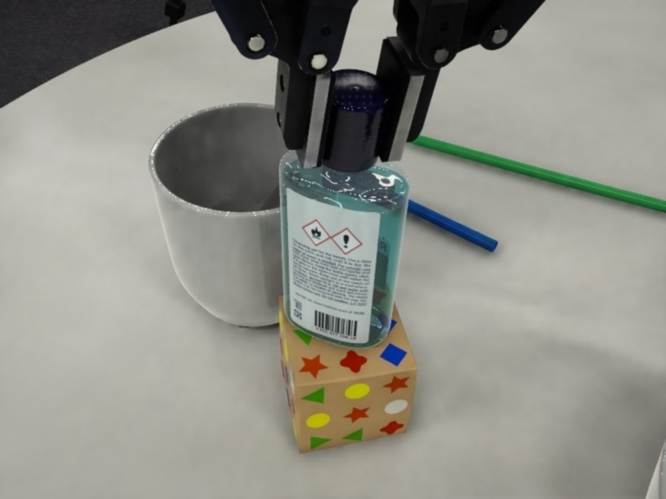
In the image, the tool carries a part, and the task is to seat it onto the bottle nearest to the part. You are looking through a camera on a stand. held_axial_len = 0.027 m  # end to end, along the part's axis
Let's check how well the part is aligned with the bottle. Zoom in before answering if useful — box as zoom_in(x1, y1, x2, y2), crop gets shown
zoom_in(280, 70, 410, 200)
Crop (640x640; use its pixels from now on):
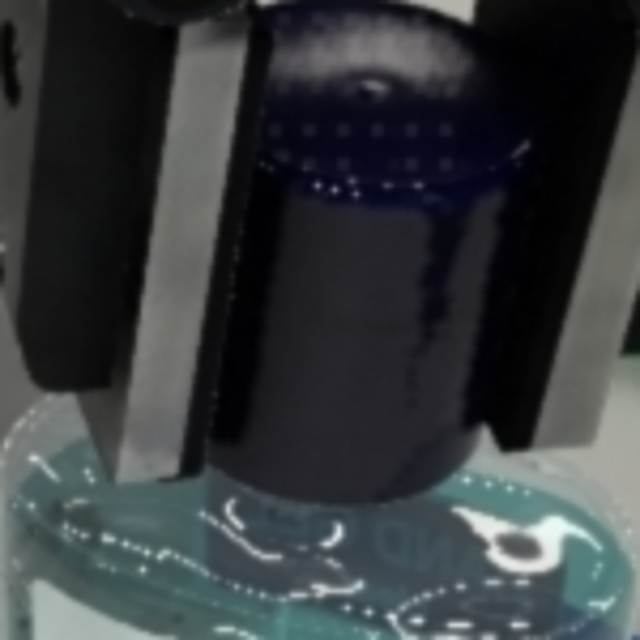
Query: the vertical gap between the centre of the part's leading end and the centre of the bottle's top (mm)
5 mm
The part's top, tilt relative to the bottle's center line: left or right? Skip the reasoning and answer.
right
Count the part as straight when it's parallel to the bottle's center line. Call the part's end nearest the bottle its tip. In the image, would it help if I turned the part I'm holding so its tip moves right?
Yes
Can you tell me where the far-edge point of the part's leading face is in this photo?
(327, 302)
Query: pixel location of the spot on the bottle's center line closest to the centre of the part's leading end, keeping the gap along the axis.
(318, 400)
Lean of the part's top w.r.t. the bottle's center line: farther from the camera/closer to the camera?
closer
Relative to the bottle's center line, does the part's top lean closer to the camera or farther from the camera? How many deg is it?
closer, 3°
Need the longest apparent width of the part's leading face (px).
329 px
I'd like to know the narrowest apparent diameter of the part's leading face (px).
205 px
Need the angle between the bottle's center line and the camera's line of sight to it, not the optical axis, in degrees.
54°
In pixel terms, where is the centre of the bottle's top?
(316, 451)
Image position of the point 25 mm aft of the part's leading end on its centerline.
(369, 107)
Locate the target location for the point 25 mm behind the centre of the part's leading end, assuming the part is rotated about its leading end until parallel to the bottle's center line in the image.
(336, 93)
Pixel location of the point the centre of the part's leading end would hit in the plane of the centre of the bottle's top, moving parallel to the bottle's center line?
(319, 453)
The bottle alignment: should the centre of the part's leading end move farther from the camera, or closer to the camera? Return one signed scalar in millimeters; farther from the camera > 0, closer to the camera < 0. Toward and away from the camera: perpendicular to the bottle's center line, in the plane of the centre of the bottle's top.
0
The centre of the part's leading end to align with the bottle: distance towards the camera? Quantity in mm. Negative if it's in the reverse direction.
0
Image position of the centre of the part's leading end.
(321, 401)
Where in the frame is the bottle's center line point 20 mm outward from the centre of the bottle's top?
(327, 216)
